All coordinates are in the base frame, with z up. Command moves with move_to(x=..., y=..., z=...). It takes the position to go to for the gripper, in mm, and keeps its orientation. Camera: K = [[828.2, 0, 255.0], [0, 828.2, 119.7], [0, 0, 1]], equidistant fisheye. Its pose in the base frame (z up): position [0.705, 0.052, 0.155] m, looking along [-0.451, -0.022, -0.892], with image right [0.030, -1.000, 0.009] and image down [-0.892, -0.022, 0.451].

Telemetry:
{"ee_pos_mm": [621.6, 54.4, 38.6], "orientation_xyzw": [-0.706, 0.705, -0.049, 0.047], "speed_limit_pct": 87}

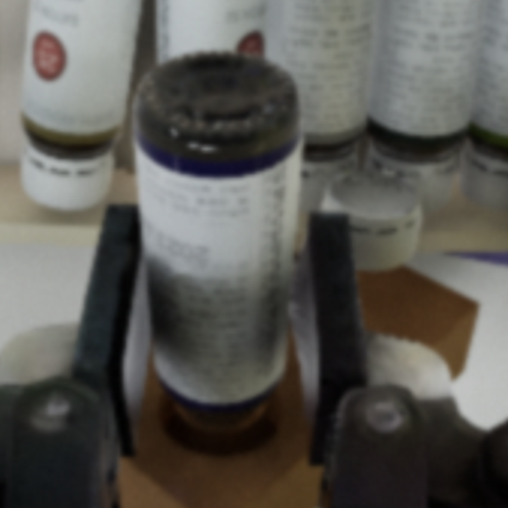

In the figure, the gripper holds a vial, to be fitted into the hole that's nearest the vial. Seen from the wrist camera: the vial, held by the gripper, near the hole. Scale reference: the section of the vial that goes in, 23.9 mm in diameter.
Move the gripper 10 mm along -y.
move_to(x=621.6, y=44.4, z=38.6)
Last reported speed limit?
87%
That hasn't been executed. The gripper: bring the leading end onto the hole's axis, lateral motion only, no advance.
move_to(x=621.6, y=54.3, z=38.0)
